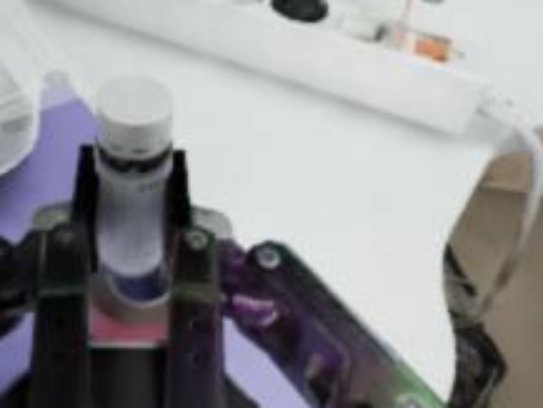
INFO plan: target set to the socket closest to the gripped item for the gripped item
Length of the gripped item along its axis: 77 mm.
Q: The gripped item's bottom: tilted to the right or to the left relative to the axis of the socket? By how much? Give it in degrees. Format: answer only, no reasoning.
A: 3.1° right

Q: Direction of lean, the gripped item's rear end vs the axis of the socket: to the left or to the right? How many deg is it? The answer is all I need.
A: 3.1° left

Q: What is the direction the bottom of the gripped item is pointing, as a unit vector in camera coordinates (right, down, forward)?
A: [-0.04, 0.64, 0.76]

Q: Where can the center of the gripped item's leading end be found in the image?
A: [130, 256]

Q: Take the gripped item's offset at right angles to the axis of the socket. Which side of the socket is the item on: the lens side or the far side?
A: the lens side

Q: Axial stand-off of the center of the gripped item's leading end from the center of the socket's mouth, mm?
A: 27.0 mm

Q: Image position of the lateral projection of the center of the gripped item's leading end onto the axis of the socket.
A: [149, 234]

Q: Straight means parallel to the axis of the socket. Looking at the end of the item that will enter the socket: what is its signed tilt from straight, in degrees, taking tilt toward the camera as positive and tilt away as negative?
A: -3.3°

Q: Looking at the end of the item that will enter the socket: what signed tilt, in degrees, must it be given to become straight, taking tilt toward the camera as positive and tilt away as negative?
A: 3.3°

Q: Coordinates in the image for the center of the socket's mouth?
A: [143, 274]

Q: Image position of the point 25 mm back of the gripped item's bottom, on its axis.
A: [132, 214]
